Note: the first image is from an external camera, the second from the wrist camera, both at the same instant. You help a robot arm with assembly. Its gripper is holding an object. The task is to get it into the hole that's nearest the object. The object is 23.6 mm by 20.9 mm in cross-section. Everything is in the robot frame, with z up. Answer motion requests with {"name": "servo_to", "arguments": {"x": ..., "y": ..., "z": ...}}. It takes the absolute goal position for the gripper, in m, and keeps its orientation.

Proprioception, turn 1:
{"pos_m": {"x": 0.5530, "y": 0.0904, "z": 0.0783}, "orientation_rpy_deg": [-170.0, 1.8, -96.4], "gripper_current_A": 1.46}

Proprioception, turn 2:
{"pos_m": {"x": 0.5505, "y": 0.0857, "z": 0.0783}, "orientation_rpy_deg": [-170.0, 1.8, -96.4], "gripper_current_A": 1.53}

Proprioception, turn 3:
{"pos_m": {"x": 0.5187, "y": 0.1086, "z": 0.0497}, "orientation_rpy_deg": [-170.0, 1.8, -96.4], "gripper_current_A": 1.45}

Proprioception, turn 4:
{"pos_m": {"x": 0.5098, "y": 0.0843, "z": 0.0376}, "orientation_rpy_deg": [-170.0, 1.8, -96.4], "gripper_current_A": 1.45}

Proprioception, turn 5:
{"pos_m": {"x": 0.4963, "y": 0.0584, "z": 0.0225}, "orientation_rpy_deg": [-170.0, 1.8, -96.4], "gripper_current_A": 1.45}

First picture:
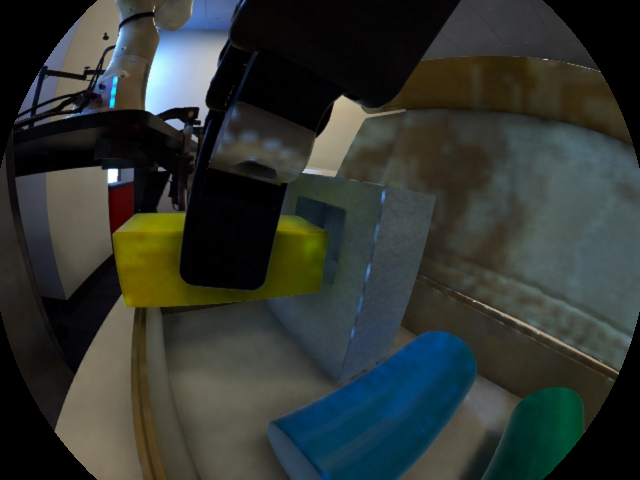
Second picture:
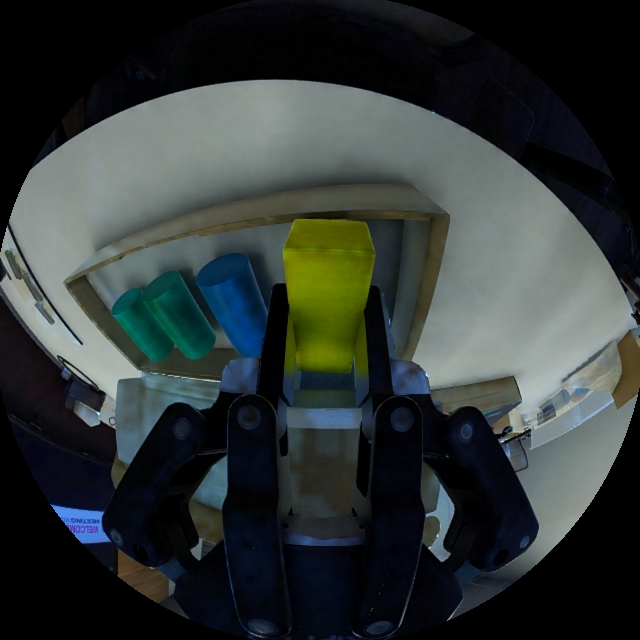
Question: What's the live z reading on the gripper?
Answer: 0.0225
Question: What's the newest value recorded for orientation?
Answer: [-170.0, 1.8, -96.4]
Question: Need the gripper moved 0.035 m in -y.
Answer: {"name": "servo_to", "arguments": {"x": 0.4963, "y": 0.0234, "z": 0.0225}}
